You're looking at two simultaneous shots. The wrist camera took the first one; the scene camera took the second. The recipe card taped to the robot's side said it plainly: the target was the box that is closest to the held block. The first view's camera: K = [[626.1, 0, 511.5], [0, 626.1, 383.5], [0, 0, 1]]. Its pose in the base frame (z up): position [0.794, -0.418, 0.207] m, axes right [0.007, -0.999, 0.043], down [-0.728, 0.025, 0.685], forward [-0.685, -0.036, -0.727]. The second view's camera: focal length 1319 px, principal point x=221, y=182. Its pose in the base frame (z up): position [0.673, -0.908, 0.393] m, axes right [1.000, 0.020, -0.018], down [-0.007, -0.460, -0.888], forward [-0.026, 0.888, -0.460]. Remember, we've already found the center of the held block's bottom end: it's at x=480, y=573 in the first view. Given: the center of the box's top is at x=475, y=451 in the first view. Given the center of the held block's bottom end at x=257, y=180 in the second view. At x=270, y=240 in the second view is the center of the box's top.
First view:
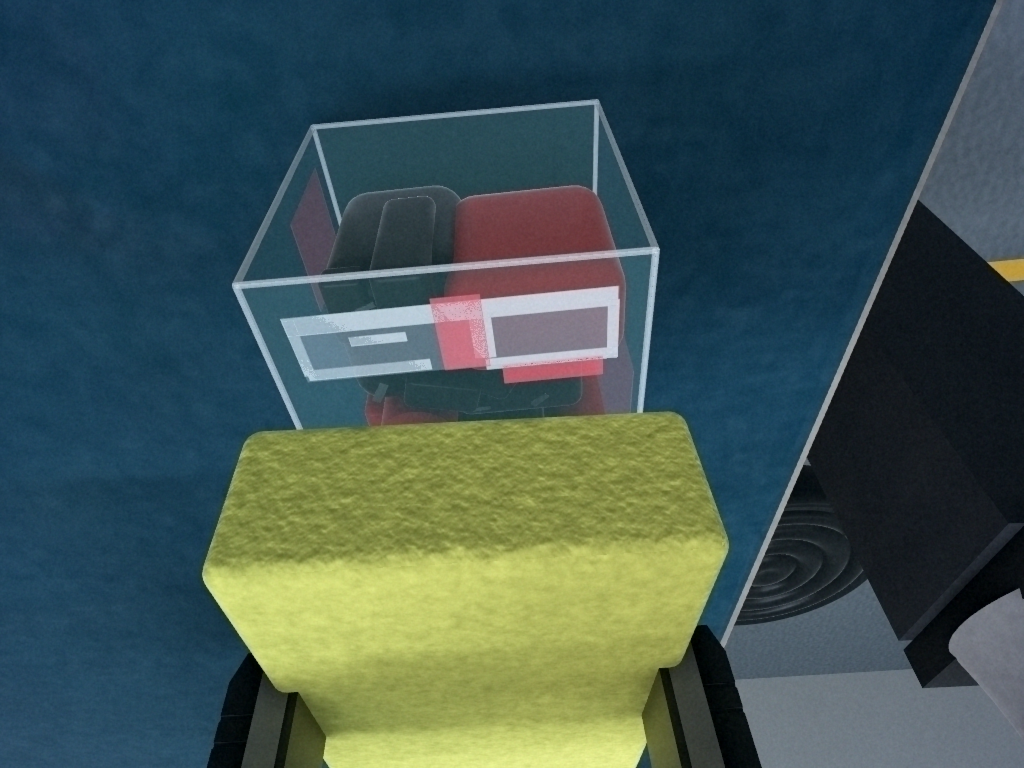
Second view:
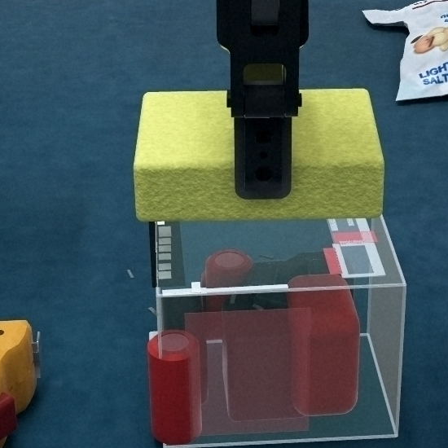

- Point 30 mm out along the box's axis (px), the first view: x=475, y=563
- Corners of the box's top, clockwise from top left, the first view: x=225, y=284, x=663, y=247, x=630, y=555, x=360, y=576
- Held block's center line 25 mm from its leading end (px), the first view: x=483, y=696
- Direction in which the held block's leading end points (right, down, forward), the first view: [-0.06, -0.69, 0.73]
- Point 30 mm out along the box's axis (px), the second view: x=270, y=178
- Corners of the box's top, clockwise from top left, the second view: x=148, y=201, x=375, y=191, x=408, y=283, x=149, y=295
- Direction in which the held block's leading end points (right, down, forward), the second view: [0.02, 0.88, 0.48]
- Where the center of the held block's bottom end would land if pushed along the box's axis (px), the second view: x=258, y=241
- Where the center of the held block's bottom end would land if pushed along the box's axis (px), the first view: x=479, y=465
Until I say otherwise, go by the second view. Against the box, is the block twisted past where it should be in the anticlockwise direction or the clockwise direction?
clockwise
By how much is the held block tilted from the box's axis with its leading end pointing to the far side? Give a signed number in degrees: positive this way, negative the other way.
1
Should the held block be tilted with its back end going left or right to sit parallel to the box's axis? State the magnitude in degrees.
0°
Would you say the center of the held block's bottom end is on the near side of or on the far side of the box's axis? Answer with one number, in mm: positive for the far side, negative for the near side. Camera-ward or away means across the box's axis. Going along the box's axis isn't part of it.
-0.9
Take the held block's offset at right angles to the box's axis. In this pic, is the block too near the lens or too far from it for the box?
Too near
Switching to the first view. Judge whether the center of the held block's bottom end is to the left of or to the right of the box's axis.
Right
